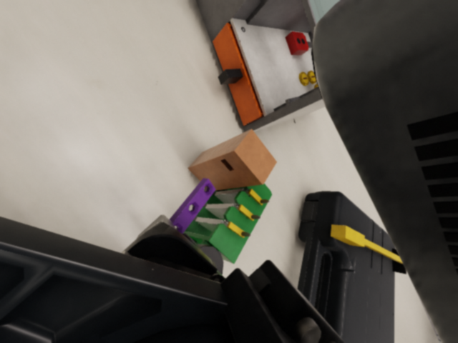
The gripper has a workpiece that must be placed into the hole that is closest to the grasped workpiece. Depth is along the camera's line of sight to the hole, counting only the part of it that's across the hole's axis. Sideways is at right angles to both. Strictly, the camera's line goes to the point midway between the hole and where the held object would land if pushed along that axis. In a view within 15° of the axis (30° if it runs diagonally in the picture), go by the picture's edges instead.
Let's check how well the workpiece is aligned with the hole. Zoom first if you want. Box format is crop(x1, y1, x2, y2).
crop(150, 140, 260, 250)
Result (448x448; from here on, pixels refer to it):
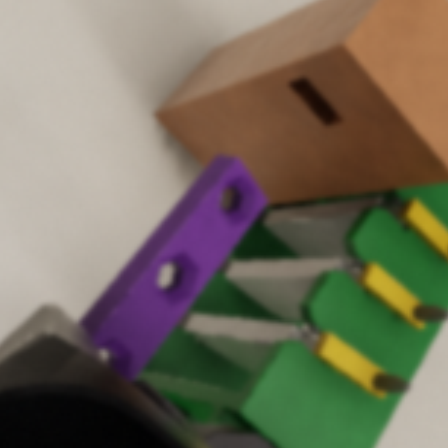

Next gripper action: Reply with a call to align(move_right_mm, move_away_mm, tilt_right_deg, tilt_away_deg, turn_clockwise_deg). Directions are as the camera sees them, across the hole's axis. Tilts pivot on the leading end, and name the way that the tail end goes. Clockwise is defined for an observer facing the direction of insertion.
align(2.0, 4.1, 0, 1, -17)

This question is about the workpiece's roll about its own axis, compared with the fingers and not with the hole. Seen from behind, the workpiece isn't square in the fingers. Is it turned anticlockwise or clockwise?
clockwise

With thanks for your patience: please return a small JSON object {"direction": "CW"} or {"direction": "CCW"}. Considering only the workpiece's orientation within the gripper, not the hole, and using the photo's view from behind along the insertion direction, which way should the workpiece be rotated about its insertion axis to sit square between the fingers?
{"direction": "CCW"}
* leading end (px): (243, 177)
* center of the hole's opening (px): (315, 102)
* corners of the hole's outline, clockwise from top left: (287, 82), (305, 76), (344, 121), (325, 126)
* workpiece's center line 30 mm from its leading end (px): (142, 305)
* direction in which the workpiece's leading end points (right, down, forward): [0.51, -0.69, 0.51]
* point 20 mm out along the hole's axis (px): (261, 171)
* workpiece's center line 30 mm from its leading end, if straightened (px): (141, 306)
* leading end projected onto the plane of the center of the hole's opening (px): (314, 87)
